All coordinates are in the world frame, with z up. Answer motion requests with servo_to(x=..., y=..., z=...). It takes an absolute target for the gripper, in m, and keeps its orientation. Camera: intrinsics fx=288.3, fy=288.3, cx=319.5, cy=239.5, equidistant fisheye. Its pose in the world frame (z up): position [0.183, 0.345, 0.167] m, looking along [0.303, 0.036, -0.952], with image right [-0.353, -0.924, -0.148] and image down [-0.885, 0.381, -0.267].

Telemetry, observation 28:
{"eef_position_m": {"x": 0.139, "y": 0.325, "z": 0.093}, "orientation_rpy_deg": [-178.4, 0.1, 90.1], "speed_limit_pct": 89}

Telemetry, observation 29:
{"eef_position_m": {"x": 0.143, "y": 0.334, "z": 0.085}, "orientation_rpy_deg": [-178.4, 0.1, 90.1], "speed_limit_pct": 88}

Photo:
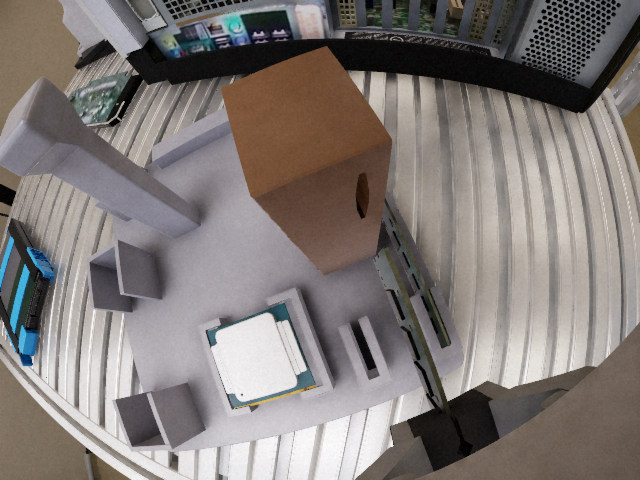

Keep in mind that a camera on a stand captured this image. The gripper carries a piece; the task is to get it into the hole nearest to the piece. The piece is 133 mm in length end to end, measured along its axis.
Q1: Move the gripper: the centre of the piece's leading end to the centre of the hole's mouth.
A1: servo_to(x=0.159, y=0.332, z=0.088)
